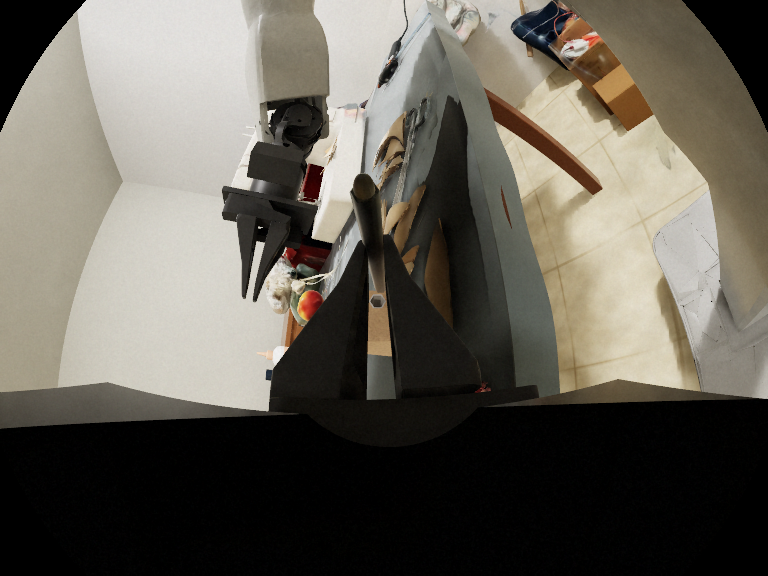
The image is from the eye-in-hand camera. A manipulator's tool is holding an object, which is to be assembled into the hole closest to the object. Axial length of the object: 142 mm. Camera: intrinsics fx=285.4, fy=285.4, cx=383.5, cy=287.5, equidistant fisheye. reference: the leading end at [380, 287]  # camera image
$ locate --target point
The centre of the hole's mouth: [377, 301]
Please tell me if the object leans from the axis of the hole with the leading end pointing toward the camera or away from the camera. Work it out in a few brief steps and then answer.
Leading end at [380, 287]
50 mm back along its center line: [377, 269]
If it were straight, that would be at [382, 245]
The difference has a component of 21.1 px toward the camera
At about 1.38 px/mm, that's 21.1 / 1.38 = 15.3 mm
Its rear end leans asin(15.3 / 50) = 18° that way, so its leading end points away from the camera
Answer: away

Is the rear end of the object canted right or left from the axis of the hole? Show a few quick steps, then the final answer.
Leading end at [380, 287]
50 mm back along its center line: [377, 269]
If it were straight, that would be at [382, 245]
The difference has a component of 4.1 px left
At about 1.72 px/mm, that's 4.1 / 1.72 = 2.4 mm
Its rear end leans asin(2.4 / 50) = 3° that way, so its leading end points right
Answer: left

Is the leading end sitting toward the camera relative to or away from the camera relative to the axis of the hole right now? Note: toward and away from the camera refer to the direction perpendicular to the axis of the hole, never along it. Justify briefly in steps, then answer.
Leading end at [380, 287], hole at [377, 301]
Gap along the axis ≈ 28.8 mm
Pushed straight in, it lands at [379, 305]
Its miss has a component of 3.7 px toward the camera
Scale that way ≈ 1.07 px/mm
Offset = 3.7 / 1.07 = 3.5 mm
Answer: toward

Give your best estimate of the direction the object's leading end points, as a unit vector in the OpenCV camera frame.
[0.02, 0.21, 0.98]
